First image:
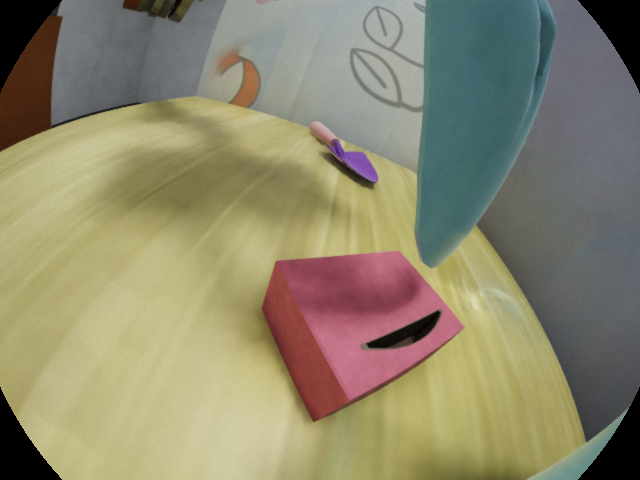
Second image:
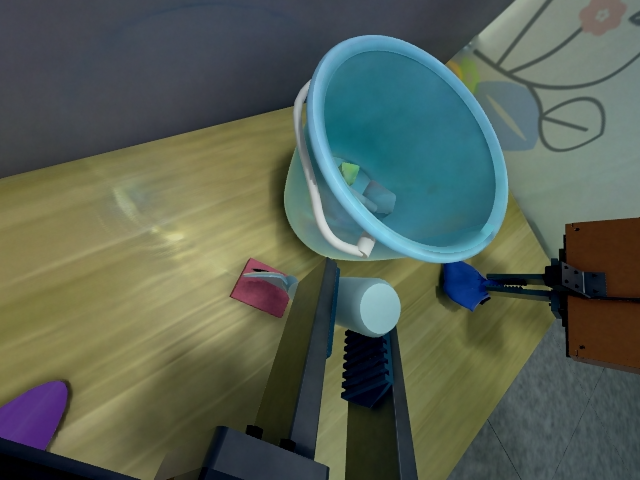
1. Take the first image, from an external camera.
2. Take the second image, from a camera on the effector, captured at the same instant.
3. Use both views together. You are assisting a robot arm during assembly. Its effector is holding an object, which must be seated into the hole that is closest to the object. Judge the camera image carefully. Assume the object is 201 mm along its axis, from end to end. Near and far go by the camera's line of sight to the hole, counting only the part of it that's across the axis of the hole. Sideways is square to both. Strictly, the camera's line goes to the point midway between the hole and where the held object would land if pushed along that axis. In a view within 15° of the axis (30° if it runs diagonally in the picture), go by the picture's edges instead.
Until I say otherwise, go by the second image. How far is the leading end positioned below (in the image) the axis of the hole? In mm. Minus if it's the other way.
9

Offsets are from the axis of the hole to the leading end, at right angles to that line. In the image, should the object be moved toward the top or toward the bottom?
Top

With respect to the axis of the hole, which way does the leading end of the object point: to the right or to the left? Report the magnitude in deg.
1° left

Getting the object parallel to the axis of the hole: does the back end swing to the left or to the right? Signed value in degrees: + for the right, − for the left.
-1

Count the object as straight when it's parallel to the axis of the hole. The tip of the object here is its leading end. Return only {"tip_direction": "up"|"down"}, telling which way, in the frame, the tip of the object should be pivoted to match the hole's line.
{"tip_direction": "down"}

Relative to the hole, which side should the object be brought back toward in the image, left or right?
Right

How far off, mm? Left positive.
5 mm
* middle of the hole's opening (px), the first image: (414, 332)
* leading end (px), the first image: (433, 266)
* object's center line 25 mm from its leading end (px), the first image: (475, 193)
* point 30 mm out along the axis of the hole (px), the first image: (475, 266)
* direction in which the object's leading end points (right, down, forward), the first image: [-0.27, 0.81, 0.52]
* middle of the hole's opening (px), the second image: (269, 275)
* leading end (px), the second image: (268, 281)
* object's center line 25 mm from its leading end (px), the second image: (274, 282)
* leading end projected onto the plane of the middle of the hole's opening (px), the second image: (265, 282)
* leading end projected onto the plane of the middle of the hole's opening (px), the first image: (399, 307)

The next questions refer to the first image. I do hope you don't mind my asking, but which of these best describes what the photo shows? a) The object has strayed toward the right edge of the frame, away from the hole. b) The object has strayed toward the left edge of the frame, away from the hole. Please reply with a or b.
b

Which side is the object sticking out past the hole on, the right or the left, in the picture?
left
